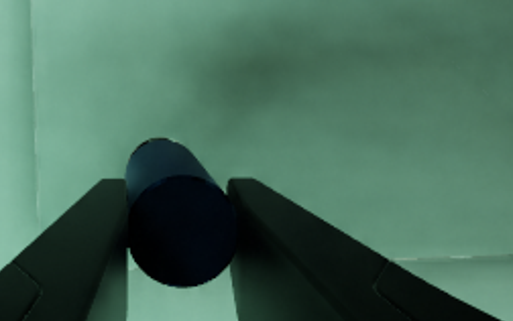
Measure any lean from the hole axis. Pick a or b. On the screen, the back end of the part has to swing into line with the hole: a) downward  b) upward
b
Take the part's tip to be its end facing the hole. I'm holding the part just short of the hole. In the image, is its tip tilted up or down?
Up
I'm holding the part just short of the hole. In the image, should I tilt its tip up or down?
Down
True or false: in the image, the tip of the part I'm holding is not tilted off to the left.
False
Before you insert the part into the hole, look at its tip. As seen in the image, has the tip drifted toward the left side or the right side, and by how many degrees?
The left side, 2 degrees
